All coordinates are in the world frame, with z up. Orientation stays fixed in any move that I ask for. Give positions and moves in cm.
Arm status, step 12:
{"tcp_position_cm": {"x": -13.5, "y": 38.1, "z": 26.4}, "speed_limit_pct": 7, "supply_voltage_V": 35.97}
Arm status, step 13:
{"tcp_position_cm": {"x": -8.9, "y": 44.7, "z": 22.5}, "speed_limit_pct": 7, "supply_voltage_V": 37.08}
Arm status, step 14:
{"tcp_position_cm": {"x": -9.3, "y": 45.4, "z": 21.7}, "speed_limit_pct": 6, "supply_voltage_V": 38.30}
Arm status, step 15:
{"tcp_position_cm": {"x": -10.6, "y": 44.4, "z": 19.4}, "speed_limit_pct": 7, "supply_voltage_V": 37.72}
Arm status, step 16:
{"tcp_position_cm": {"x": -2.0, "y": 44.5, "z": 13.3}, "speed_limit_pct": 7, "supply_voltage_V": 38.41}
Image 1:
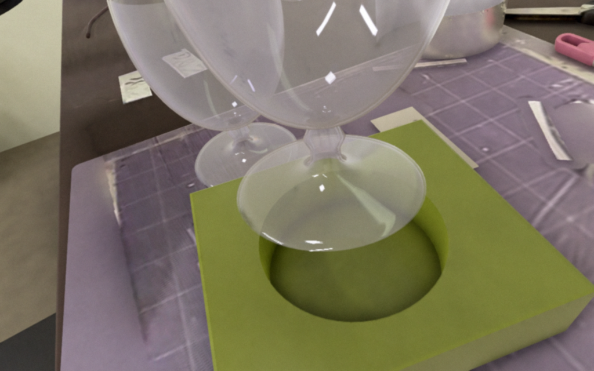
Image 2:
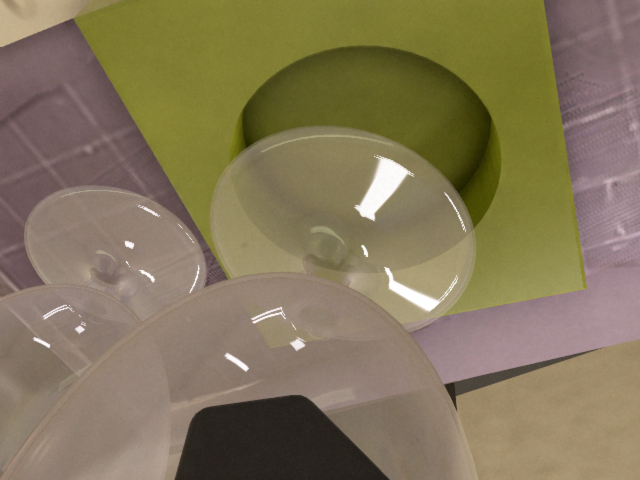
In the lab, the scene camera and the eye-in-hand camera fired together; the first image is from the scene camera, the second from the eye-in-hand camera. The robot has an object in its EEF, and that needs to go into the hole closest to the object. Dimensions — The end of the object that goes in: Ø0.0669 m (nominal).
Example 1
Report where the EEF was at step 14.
{"x": -9.3, "y": 45.4, "z": 21.7}
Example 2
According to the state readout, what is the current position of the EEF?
{"x": -2.0, "y": 44.5, "z": 13.3}
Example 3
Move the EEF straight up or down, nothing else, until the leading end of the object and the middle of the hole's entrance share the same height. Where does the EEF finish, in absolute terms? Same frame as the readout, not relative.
{"x": -2.0, "y": 44.5, "z": 11.1}
